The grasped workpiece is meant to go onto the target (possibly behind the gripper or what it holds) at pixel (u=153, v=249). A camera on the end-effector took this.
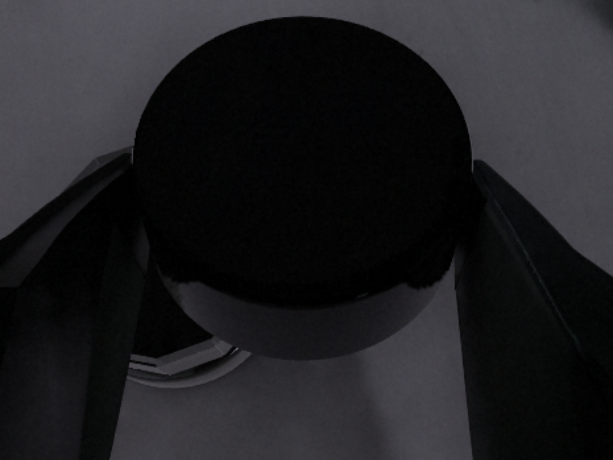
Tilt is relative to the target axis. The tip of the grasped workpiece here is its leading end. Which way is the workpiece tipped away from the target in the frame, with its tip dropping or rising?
dropping

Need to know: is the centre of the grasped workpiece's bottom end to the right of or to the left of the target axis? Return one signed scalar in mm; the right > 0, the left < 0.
26.3

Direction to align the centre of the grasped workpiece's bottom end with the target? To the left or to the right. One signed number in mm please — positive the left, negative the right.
26.3
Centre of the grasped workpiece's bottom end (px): [303, 211]
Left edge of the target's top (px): [39, 249]
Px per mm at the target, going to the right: 5.8
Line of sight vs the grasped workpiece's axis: 28 deg
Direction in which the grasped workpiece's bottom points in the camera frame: [0.00, 0.56, 0.83]

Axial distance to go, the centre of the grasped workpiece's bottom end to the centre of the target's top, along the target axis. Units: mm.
Hard to tell from nearly end-on: probably 12 to 31 mm. A side view would help.
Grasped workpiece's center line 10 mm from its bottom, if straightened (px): [302, 194]
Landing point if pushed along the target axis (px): [306, 248]
